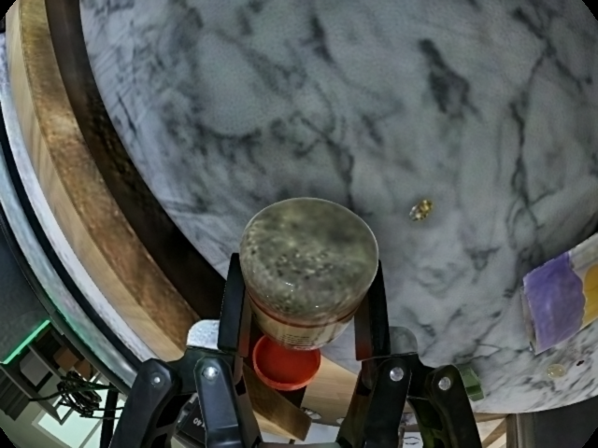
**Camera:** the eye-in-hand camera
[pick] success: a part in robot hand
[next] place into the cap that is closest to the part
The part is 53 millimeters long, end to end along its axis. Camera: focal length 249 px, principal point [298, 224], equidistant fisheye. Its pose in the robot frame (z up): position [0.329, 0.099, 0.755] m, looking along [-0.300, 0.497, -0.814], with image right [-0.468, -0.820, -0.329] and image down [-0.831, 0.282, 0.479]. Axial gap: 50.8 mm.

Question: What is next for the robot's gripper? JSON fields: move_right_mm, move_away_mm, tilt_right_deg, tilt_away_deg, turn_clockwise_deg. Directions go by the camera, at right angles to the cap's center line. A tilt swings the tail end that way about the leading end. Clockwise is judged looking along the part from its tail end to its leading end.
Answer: {"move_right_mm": -5.3, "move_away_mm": 2.1, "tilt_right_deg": -1, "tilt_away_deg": 12, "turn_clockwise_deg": 0}
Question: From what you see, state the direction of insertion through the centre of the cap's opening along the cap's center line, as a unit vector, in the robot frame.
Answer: [-0.83, 0.55, -0.01]
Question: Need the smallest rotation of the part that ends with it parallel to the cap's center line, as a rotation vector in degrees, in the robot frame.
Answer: [6, 9, 4]
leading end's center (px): [300, 311]
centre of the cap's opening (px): [286, 355]
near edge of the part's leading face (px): [297, 351]
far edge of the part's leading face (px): [303, 277]
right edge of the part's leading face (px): [341, 314]
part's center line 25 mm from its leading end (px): [304, 284]
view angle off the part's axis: 26 degrees
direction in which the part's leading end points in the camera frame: [-0.06, 0.71, 0.70]
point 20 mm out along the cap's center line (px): [287, 339]
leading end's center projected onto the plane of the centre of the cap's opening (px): [295, 359]
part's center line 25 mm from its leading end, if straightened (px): [304, 274]
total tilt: 12 degrees
